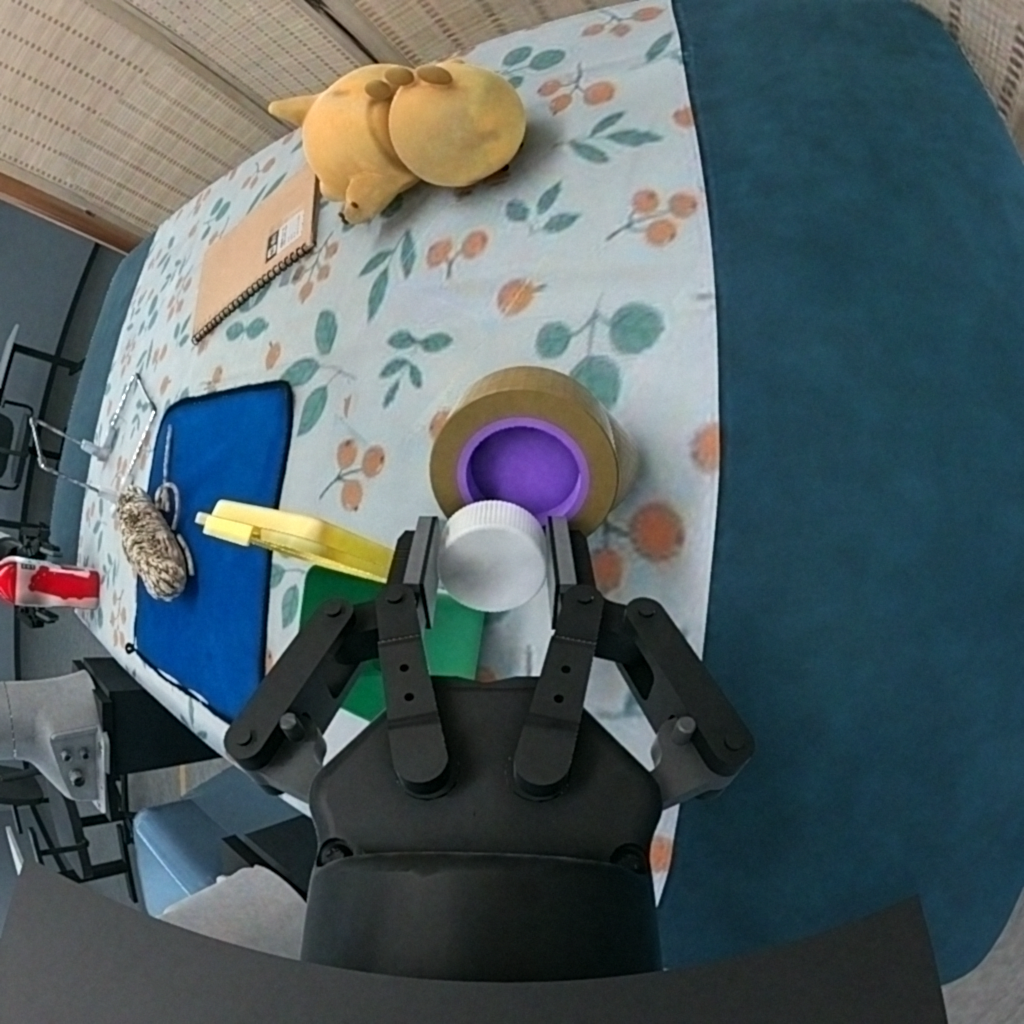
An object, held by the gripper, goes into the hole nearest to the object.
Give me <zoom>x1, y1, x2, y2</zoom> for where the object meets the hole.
<zoom>260, 350, 640, 730</zoom>
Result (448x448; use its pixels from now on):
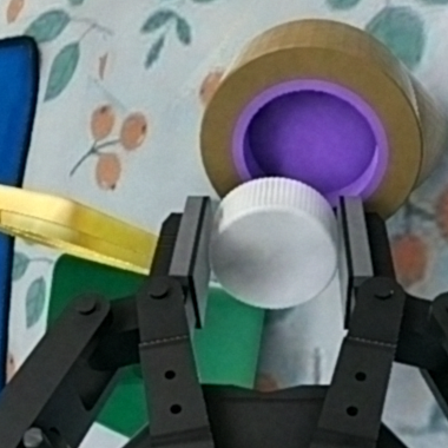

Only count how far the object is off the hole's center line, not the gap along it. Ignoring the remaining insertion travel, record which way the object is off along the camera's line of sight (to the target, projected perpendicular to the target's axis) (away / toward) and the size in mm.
Away, 29 mm

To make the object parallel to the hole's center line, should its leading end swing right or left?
Right

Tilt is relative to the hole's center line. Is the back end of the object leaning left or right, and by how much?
Right, 6°

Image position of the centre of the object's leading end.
[275, 230]

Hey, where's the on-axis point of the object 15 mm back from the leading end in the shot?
[273, 259]

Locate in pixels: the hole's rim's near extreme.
[323, 91]

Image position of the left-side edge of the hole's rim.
[243, 139]

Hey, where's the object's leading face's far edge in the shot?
[265, 277]

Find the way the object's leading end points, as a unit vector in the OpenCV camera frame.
[0.00, -0.53, 0.85]

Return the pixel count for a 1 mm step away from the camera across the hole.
2.9

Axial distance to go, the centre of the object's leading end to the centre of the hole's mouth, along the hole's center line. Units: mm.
2 mm

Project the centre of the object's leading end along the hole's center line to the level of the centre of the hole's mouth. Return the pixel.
[276, 226]

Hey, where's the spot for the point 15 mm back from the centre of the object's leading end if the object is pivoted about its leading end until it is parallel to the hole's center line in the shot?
[268, 258]
